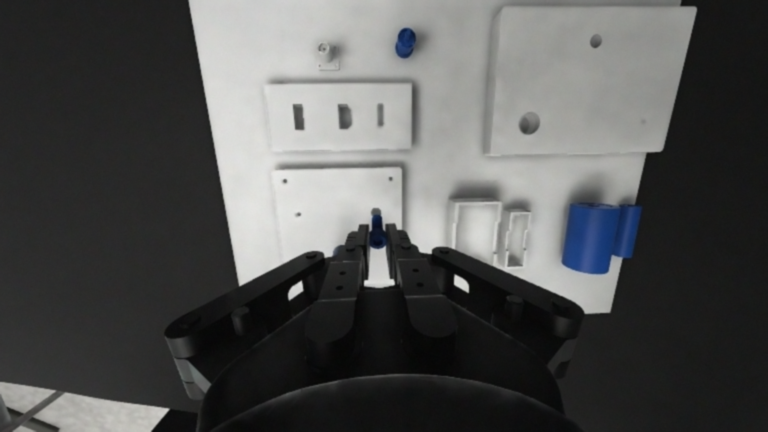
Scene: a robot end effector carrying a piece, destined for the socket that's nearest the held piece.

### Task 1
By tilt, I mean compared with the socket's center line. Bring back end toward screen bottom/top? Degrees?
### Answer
Toward screen top, 23°
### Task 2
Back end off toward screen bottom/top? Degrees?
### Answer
Toward screen bottom, 23°
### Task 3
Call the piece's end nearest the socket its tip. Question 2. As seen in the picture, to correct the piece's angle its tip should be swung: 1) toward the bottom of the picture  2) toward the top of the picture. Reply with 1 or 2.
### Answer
1
